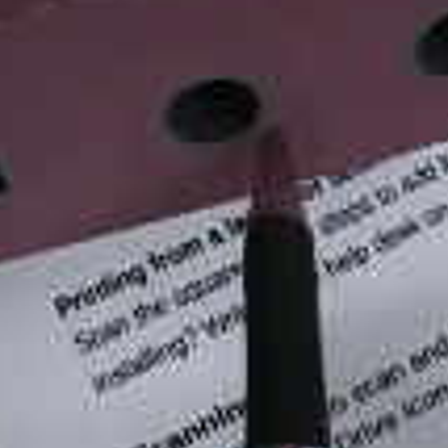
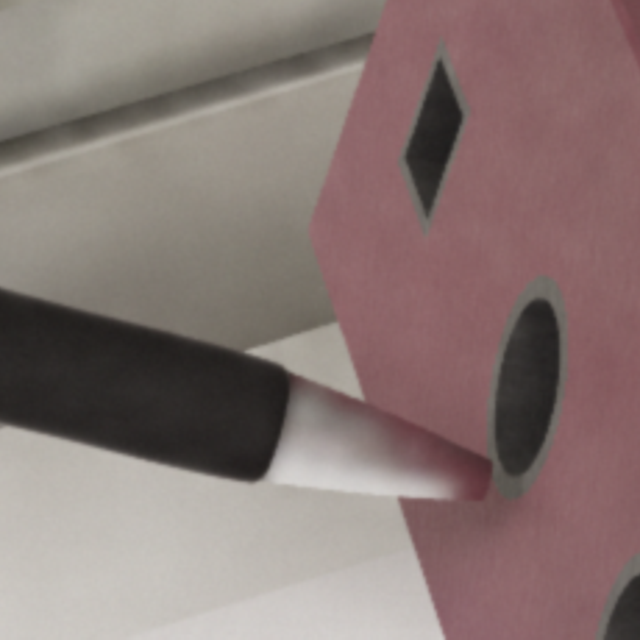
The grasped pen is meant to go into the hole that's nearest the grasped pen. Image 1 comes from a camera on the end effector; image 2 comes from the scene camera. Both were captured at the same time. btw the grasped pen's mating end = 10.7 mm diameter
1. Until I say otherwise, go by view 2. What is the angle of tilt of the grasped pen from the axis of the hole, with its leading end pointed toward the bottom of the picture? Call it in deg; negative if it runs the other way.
5
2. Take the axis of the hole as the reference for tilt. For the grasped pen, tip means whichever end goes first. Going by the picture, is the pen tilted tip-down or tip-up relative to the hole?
tip-down
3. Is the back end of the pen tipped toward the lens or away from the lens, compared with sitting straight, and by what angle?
Away from the lens, 9°
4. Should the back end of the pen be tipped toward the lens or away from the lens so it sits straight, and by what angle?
Toward the lens, 9°
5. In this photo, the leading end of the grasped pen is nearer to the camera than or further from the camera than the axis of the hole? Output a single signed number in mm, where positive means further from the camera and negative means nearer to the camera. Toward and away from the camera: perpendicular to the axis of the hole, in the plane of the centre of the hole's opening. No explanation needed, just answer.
-4.7
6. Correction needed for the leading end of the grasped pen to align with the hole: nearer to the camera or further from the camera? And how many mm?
Further, 4.7 mm
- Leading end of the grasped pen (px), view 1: x=273, y=134
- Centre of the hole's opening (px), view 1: x=212, y=112
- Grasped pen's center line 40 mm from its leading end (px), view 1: x=283, y=364
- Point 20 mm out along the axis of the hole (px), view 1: x=237, y=215
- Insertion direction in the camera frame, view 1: [-0.21, -0.73, 0.65]
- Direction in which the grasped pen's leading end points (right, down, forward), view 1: [-0.04, -0.76, 0.64]
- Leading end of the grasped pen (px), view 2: x=486, y=480
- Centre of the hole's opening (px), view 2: x=527, y=387
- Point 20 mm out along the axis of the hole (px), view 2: x=299, y=350
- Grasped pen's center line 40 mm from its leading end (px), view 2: x=17, y=359
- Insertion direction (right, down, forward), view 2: [0.96, 0.16, 0.25]
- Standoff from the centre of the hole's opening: 3.8 mm
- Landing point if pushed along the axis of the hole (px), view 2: x=530, y=487
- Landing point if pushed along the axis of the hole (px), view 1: x=268, y=116
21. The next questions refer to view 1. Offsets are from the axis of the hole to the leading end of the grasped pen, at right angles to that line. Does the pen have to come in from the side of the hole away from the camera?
Yes
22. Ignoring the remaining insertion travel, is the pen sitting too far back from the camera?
Yes.
